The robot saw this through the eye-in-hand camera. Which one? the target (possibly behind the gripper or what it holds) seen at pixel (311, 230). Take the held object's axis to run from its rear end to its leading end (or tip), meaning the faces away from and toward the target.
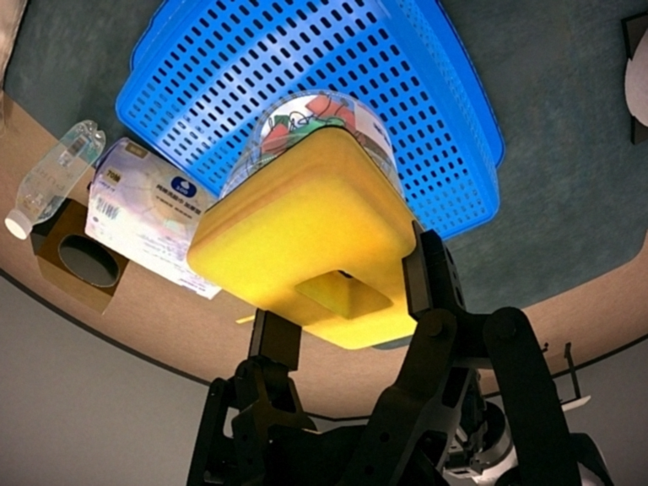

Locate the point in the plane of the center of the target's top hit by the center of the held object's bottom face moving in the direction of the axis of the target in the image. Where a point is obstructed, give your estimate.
[344, 219]
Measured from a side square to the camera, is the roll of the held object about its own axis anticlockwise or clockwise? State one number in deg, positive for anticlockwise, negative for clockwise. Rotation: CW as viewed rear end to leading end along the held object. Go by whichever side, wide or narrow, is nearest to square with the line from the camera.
33
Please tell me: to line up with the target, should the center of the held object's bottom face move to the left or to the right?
left
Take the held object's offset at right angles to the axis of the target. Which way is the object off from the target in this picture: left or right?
right
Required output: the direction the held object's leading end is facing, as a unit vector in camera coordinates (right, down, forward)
[0.01, -0.78, 0.62]
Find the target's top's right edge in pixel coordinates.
[406, 236]
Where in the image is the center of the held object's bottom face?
[344, 250]
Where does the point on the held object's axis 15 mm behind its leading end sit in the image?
[345, 278]
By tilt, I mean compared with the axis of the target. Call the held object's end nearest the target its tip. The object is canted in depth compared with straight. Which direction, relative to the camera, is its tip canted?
Toward the camera
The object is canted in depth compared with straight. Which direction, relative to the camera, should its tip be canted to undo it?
Away from the camera
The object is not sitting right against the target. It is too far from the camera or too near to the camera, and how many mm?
Too near to the camera, by 9.8 mm.
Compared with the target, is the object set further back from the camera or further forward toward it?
Further forward
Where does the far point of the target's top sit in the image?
[311, 283]
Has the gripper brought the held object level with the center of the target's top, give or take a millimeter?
no
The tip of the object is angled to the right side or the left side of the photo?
It is angled to the left side.
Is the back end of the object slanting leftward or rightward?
It slants rightward.
